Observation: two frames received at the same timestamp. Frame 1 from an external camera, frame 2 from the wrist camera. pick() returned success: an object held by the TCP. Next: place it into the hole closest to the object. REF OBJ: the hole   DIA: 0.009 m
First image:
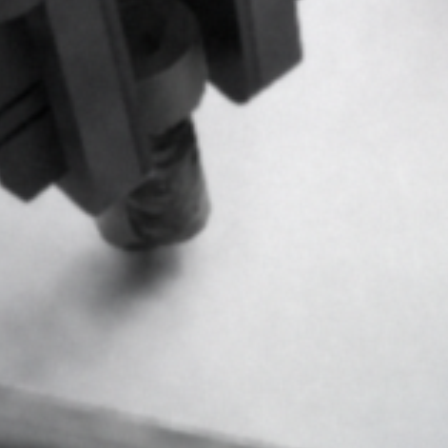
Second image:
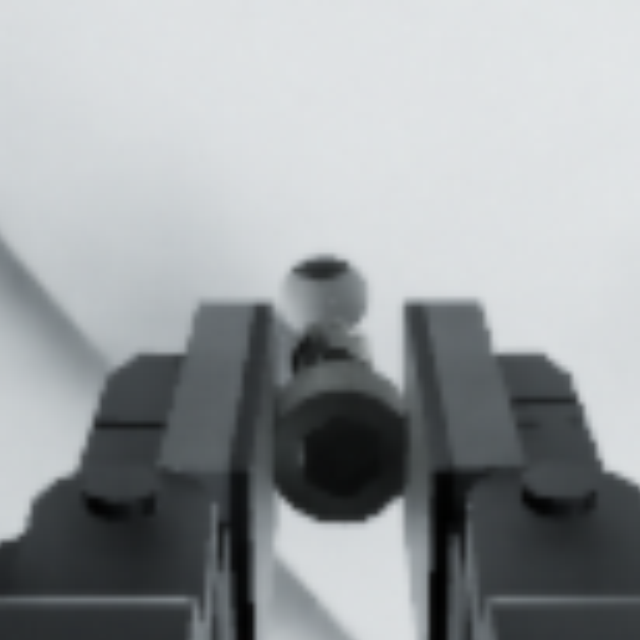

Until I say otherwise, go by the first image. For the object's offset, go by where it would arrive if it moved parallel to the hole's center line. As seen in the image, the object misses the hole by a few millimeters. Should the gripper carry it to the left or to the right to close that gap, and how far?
To the left, 3 mm
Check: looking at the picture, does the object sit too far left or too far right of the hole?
Too far right
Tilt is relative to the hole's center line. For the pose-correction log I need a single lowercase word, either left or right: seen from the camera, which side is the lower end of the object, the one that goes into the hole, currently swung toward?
right
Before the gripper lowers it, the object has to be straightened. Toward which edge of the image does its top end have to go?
Right
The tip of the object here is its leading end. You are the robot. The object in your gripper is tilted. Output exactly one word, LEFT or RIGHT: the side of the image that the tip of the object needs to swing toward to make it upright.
LEFT
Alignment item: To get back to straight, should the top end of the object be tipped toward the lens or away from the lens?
The top end should be tipped 7.6° toward the lens.
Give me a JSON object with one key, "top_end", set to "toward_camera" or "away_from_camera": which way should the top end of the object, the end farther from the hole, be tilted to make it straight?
{"top_end": "toward_camera"}
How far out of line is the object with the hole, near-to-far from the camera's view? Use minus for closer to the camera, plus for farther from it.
-3 mm
